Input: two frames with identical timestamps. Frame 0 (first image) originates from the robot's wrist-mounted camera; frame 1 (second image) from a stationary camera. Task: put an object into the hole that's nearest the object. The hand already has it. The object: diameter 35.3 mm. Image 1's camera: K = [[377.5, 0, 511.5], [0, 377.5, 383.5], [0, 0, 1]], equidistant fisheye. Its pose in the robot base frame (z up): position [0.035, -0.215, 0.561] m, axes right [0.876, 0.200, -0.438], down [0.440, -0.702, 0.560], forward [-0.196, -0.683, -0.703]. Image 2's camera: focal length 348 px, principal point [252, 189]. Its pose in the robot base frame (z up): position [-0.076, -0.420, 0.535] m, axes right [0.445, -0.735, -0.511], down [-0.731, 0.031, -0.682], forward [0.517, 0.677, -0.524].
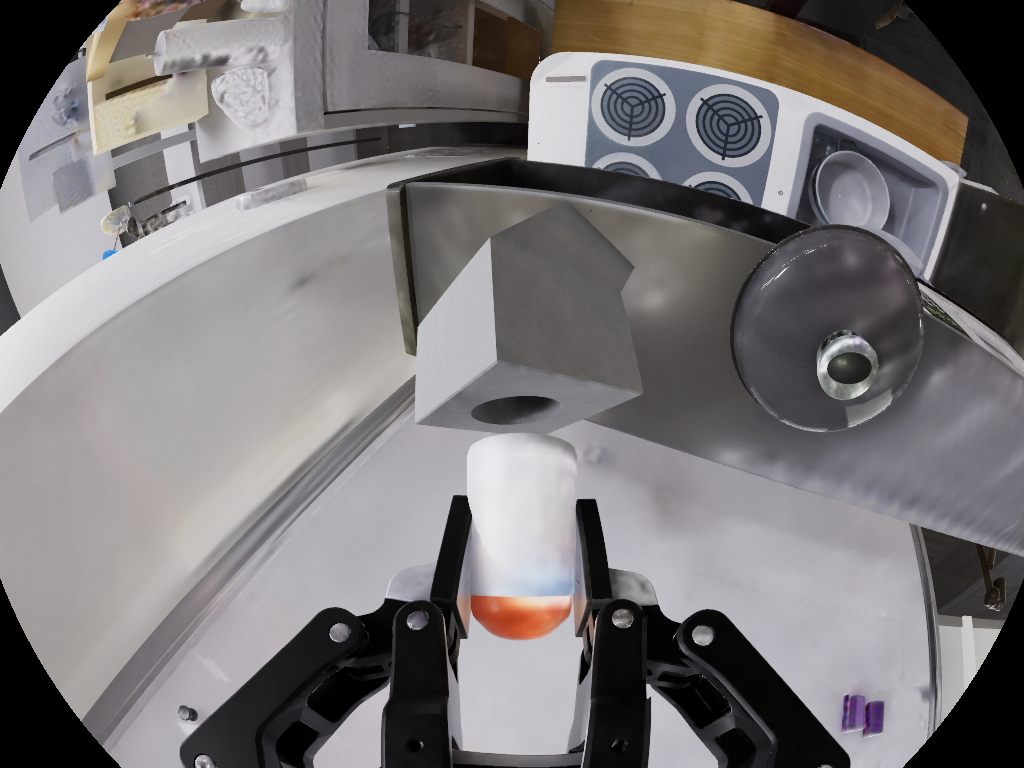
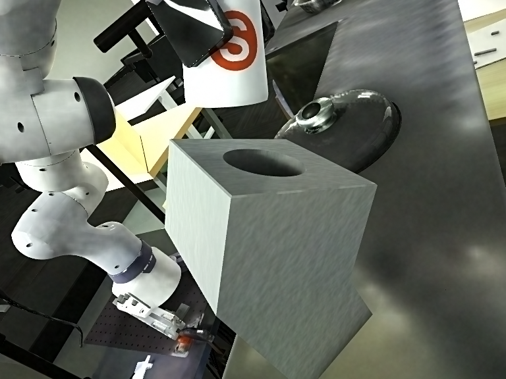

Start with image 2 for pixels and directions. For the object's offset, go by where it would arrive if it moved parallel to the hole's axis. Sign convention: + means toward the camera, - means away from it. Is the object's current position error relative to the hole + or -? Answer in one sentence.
The error is -.
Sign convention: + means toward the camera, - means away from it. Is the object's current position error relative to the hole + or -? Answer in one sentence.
The error is -.
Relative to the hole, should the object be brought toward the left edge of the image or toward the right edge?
It should be brought toward the right edge.
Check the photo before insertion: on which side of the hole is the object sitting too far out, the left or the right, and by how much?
The left, 19 mm
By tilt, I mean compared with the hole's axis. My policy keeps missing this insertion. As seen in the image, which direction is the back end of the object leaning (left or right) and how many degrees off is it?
Left, 11 degrees
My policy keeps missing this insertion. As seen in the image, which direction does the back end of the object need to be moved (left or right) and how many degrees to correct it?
Right, 11 degrees
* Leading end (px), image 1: [522, 453]
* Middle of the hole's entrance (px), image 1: [516, 411]
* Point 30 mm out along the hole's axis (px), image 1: [522, 487]
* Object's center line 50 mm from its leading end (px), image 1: [521, 611]
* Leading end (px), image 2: [227, 101]
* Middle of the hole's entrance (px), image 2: [264, 161]
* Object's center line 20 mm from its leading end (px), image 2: [223, 51]
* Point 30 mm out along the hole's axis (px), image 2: [276, 89]
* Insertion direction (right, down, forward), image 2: [-0.14, 0.92, 0.37]
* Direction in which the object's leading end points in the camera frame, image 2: [0.05, 0.93, 0.37]
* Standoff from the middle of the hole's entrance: 21 mm
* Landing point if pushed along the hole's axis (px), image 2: [222, 149]
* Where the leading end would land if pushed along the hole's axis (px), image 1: [517, 392]
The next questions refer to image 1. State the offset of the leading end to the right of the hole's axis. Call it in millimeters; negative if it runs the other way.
1
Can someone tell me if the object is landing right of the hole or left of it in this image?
It's landing right of it.
